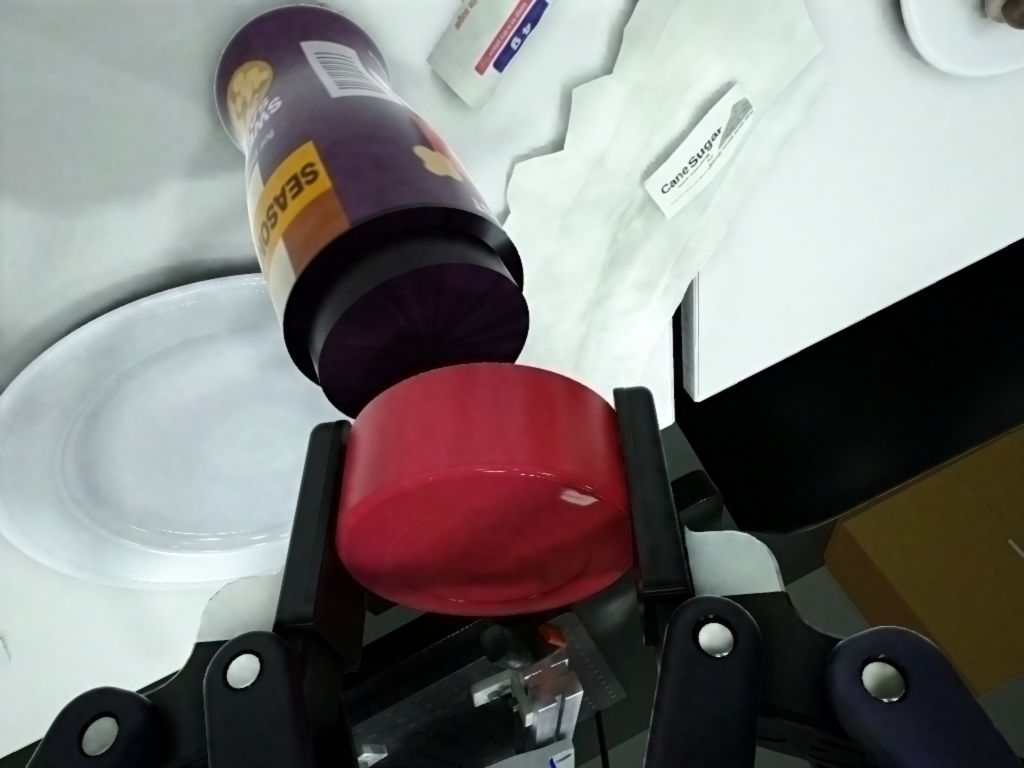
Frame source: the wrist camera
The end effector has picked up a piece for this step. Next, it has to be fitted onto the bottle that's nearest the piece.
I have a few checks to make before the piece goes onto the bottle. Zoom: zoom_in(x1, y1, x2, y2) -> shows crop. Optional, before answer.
zoom_in(260, 230, 740, 710)
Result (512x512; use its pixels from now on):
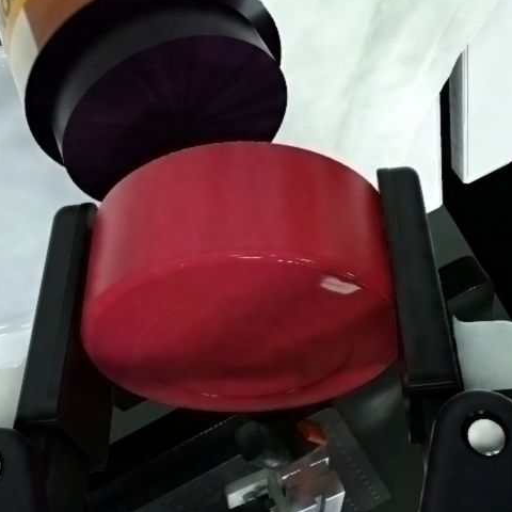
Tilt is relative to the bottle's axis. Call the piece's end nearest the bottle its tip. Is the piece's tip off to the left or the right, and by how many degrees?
The right, 20°
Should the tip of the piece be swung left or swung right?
It should be swung left.
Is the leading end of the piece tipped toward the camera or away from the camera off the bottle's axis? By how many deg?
Away, 6°
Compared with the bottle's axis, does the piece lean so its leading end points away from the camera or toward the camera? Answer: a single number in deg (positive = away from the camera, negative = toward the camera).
6
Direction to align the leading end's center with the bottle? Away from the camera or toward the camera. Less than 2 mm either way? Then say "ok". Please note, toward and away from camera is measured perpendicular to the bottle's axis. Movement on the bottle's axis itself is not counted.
Toward
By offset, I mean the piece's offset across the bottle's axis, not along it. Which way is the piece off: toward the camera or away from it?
Away from the camera, 6 mm.
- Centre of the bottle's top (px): (180, 130)
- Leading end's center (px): (243, 239)
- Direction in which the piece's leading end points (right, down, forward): [-0.03, -0.75, 0.66]
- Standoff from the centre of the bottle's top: 23 mm
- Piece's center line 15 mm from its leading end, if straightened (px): (279, 312)
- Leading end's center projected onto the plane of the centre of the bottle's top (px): (198, 147)
